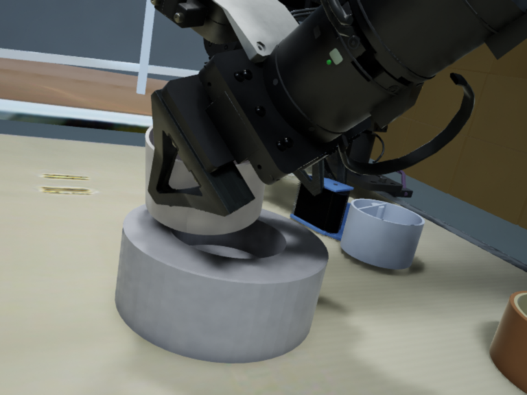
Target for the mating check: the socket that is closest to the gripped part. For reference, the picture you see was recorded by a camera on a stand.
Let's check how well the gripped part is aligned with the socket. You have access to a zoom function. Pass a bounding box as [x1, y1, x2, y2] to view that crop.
[90, 60, 390, 360]
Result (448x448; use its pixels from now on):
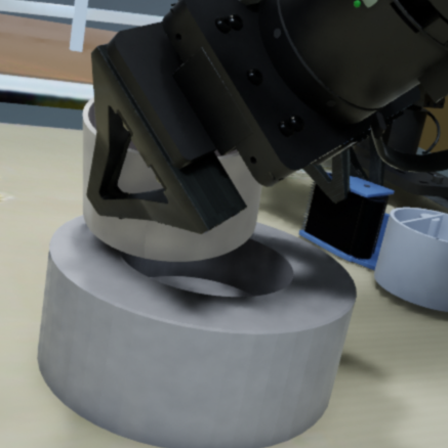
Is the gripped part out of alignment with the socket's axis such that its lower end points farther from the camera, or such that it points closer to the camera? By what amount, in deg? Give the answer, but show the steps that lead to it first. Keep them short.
If it were straight, the gripped part would be seen about 72° from end-on
It's seen about 58° from end-on
Its rear end leans 72 - 58 = 14° closer to the camera, so its lower end points farther from the camera
Answer: Farther, 14°
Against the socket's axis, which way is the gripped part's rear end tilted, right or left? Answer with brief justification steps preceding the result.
Lower end at [171, 210]
10 mm back along its center line: [172, 192]
If it were straight, that would be at [174, 190]
The difference has a component of 1.5 px left
At about 2.18 px/mm, that's 1.5 / 2.18 = 0.7 mm
Its rear end leans asin(0.7 / 10) = 4° that way, so its lower end points right
Answer: Left
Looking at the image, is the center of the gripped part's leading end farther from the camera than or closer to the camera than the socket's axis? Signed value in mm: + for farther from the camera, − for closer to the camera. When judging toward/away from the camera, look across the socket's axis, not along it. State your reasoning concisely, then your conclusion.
Lower end at [171, 210], socket at [207, 257]
Gap along the axis ≈ 15.1 mm
Pushed straight in, it lands at [166, 240]
Its miss has a component of 9.3 px farther from the camera
Scale that way ≈ 0.78 px/mm
Offset = 9.3 / 0.78 = 11.9 mm
Answer: 11.9
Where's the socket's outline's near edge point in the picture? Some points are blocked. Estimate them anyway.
[204, 294]
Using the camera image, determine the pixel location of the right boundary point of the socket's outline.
[293, 271]
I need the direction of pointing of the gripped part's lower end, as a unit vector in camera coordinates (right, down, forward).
[-0.13, 0.85, 0.51]
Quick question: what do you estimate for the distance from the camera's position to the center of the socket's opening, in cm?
31.9 cm
